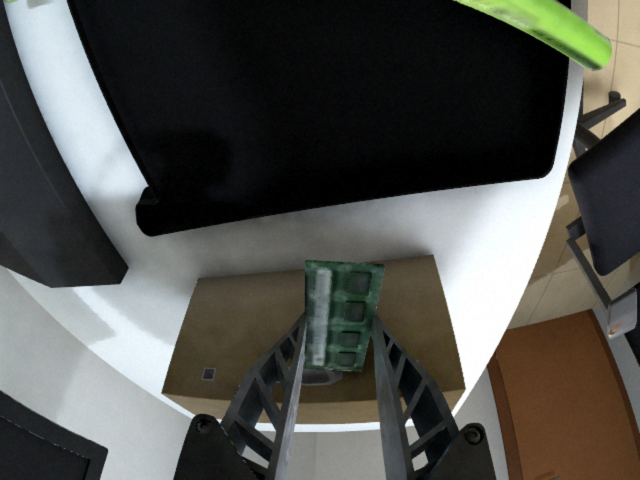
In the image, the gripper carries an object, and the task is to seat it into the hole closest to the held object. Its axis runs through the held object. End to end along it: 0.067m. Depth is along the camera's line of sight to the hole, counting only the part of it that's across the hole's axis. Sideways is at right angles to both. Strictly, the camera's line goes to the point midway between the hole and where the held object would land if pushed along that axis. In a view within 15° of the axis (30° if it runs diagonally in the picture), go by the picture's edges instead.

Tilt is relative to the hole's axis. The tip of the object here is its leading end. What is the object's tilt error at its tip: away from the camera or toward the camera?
The tip is off by 3.5° toward the camera.
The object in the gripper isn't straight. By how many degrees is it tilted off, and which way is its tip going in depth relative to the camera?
3.5°, tip toward the camera
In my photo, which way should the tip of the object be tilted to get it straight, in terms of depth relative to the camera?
Away from the camera
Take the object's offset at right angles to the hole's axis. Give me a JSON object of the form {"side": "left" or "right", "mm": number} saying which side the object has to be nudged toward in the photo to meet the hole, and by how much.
{"side": "left", "mm": 15.0}
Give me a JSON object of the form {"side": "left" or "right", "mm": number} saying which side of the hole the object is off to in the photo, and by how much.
{"side": "right", "mm": 15.0}
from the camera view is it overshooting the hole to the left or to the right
to the right
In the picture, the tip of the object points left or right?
left
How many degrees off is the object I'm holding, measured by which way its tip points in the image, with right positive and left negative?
-16.0°
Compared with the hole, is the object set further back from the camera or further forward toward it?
Further forward
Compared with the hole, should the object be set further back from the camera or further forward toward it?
Further back
